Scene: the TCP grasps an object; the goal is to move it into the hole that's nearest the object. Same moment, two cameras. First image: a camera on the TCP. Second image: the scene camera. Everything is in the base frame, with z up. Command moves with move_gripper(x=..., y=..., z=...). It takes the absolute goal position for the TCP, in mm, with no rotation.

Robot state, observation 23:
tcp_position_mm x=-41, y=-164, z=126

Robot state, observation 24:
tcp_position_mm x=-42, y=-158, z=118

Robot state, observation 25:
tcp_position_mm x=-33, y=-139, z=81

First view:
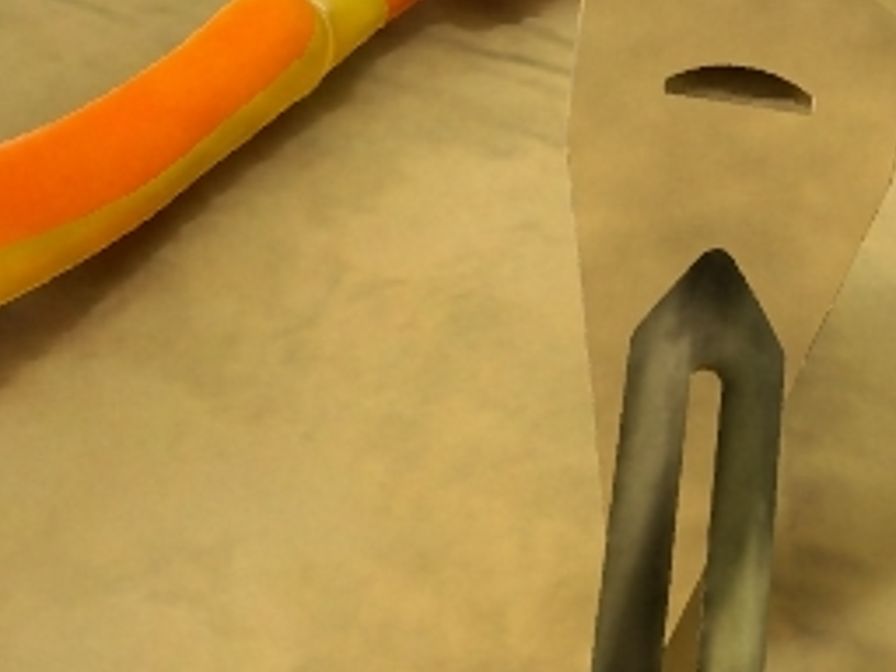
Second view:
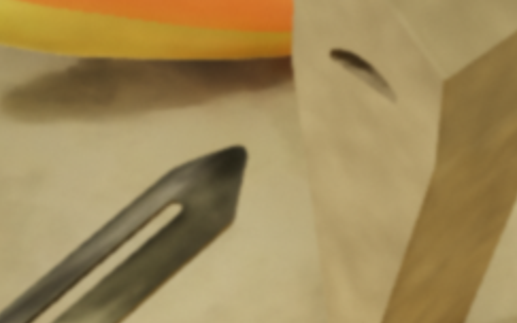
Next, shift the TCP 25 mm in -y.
move_gripper(x=-33, y=-164, z=81)
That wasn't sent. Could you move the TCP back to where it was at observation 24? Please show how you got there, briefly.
Now at x=-33, y=-139, z=81
Move by x=-9, y=-19, z=37
x: -33 - 9 = -42
y: -139 - 19 = -158
z: 81 + 37 = 118
=> move_gripper(x=-42, y=-158, z=118)
